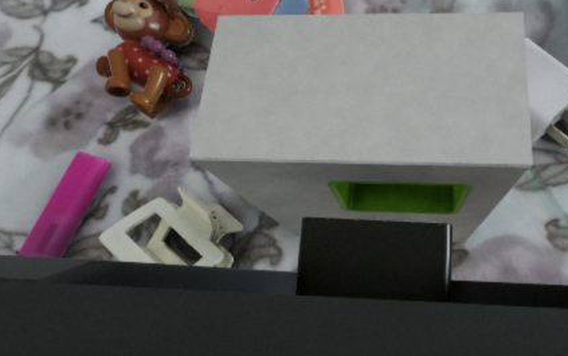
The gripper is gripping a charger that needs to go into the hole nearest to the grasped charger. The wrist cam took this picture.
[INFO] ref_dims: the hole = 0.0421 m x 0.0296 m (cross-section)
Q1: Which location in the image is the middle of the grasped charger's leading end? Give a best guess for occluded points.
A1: [377, 226]

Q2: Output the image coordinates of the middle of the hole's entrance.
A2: [399, 199]

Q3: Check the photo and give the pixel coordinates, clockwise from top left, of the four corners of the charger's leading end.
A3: [298, 215], [454, 222], [437, 235], [319, 230]

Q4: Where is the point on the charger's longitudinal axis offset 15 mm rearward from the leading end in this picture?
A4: [375, 276]

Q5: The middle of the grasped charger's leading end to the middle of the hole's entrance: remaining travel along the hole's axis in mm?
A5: 14.9 mm

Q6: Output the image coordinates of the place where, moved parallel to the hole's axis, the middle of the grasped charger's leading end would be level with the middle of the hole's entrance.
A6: [380, 180]

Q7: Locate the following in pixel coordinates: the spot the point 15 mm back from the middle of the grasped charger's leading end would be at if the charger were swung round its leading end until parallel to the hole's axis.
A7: [374, 276]

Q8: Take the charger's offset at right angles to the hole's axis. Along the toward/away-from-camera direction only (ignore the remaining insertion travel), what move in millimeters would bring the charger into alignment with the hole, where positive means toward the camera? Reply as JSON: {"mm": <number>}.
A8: {"mm": -17.0}

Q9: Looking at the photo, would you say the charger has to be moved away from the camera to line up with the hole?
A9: Yes

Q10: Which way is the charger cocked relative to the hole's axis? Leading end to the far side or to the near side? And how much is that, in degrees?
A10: near side, 5.8°

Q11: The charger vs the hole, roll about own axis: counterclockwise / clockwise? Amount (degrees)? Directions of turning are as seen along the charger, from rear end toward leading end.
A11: clockwise, 3.5°

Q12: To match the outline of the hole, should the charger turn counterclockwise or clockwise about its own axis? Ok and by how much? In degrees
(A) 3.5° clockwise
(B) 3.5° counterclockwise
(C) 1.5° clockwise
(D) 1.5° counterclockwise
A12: B

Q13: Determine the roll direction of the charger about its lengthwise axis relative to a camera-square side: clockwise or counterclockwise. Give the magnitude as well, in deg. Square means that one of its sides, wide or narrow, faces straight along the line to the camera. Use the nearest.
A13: counterclockwise, 1.5°

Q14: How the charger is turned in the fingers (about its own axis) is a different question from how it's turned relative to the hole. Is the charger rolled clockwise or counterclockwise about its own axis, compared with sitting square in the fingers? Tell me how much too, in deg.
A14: counterclockwise, 1.7°
